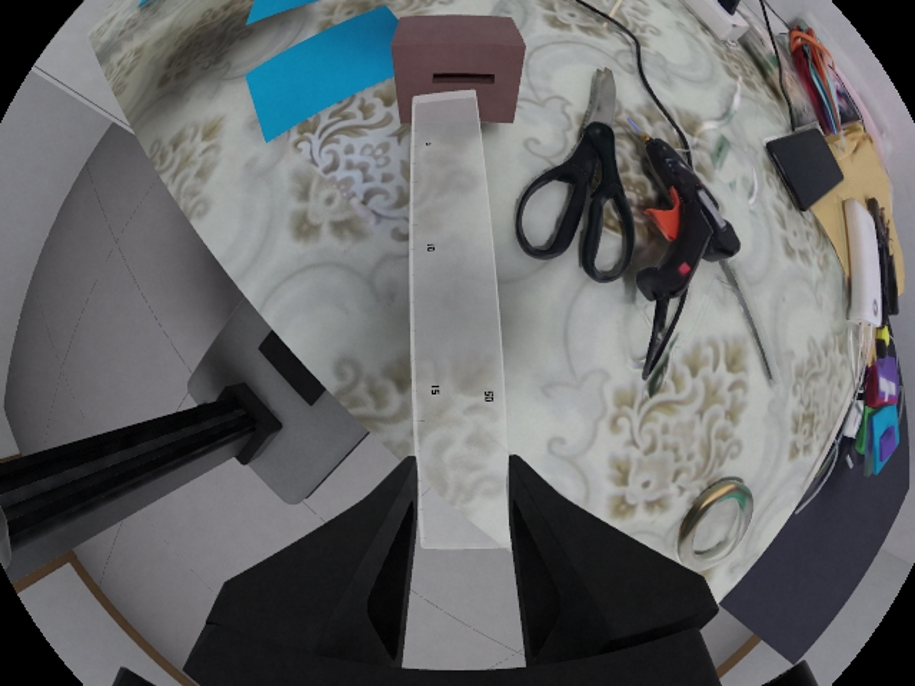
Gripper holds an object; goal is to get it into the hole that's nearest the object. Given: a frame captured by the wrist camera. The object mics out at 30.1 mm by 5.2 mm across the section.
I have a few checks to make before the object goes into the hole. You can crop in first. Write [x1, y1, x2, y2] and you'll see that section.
[290, 0, 570, 280]
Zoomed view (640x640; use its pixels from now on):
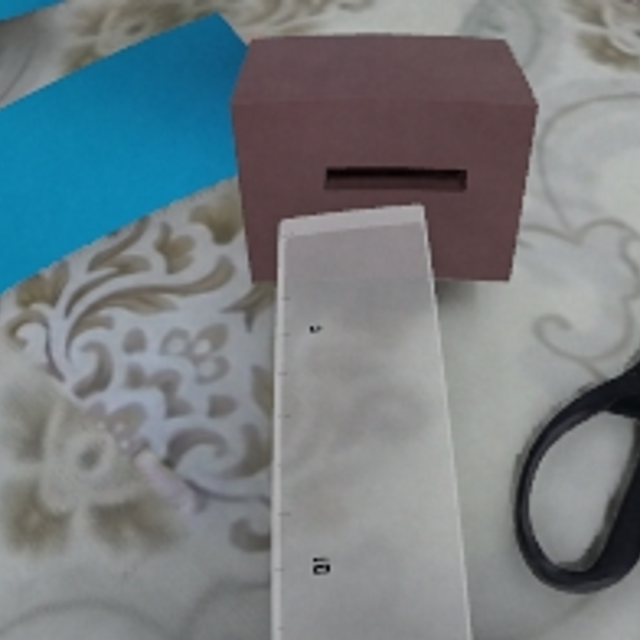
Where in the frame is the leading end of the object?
(352, 218)
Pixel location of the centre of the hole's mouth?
(395, 178)
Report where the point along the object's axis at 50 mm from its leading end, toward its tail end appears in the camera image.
(360, 390)
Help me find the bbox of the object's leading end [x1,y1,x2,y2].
[279, 203, 424, 236]
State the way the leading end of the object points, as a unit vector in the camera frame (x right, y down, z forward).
[-0.05, -0.98, 0.18]
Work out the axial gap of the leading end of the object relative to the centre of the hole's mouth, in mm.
12.2 mm
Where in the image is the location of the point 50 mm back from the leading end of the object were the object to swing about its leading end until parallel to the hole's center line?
(353, 362)
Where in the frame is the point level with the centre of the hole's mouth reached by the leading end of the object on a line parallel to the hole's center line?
(352, 193)
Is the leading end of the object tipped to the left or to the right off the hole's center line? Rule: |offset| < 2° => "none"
none
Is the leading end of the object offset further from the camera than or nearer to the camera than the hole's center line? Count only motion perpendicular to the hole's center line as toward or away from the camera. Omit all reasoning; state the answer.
Further
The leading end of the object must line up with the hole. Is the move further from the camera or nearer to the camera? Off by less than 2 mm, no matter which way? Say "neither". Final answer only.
Nearer
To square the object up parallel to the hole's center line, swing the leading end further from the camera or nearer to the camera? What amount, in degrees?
Further, 8°
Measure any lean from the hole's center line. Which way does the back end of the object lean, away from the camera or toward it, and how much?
Away from the camera, 8 degrees.
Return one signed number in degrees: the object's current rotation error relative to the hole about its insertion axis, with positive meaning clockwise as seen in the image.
-7
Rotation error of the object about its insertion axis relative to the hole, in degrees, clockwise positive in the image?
-7
